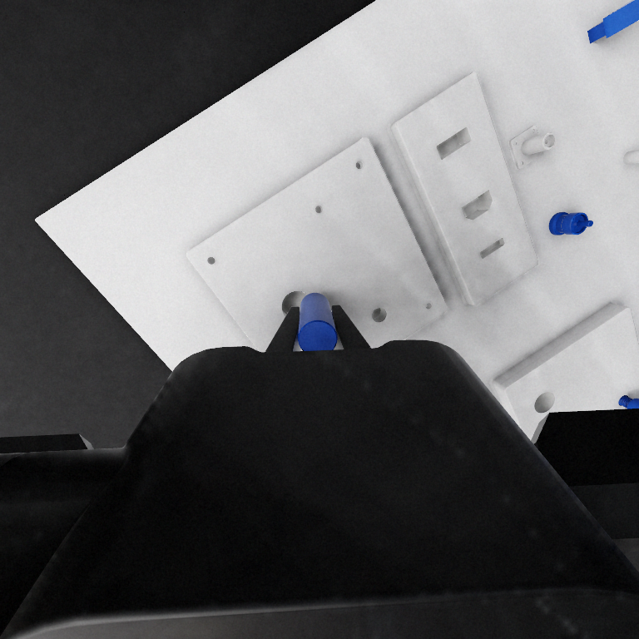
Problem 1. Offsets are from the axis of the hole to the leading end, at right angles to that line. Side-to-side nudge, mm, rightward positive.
-9.1 mm
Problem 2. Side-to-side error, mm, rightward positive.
9.1 mm
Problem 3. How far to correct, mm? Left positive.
9.1 mm
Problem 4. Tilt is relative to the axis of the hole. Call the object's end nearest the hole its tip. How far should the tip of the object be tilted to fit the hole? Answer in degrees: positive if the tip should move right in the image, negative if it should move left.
-9°
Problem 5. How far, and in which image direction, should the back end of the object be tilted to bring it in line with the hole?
9° to the right
